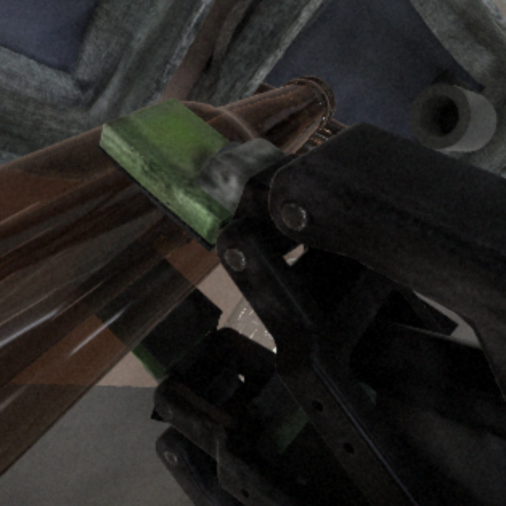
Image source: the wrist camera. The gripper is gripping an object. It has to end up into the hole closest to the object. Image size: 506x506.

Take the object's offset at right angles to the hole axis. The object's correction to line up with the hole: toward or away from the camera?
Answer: Away

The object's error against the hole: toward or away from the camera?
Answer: Toward

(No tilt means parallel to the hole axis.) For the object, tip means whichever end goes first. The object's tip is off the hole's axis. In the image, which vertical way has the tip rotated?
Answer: Up

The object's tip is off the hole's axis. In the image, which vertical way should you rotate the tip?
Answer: Down

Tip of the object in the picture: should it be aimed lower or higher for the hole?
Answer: lower

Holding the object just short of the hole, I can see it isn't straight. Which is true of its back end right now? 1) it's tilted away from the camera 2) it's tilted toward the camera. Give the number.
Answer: 2

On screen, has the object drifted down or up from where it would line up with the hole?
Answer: Down
